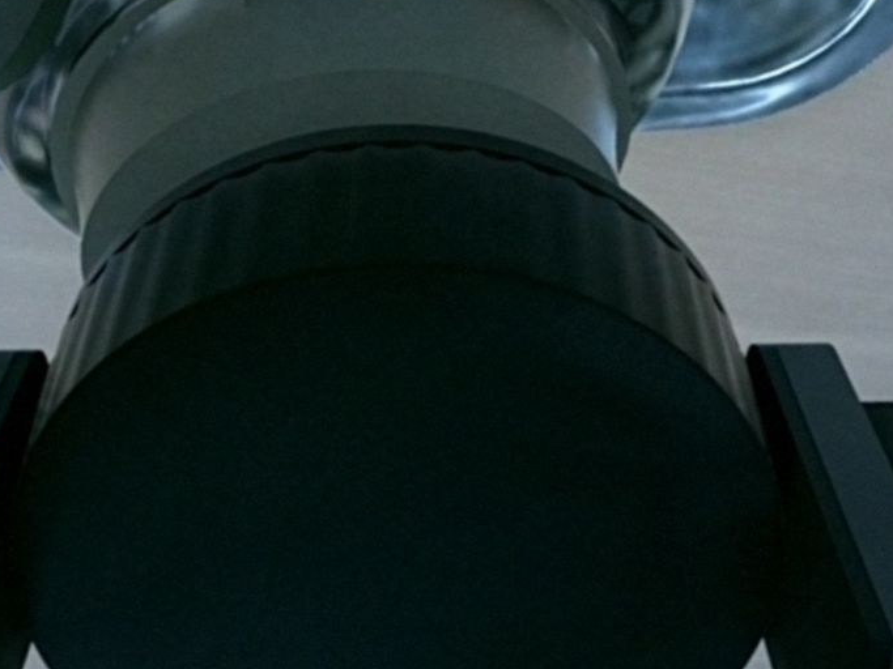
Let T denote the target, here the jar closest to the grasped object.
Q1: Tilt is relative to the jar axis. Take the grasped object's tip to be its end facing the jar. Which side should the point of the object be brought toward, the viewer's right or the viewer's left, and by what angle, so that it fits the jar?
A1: The viewer's left, 5°
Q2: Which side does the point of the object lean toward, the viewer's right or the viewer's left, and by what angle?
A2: The viewer's right, 5°
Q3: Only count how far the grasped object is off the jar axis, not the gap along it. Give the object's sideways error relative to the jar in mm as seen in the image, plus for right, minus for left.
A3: +2.6 mm
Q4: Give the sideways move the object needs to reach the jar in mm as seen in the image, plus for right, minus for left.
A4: -2.6 mm
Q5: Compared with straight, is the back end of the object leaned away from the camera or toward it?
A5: Toward the camera
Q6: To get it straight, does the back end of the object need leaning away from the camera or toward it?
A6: Away from the camera
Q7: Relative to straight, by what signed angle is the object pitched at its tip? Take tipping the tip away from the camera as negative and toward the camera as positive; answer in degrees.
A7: -19°
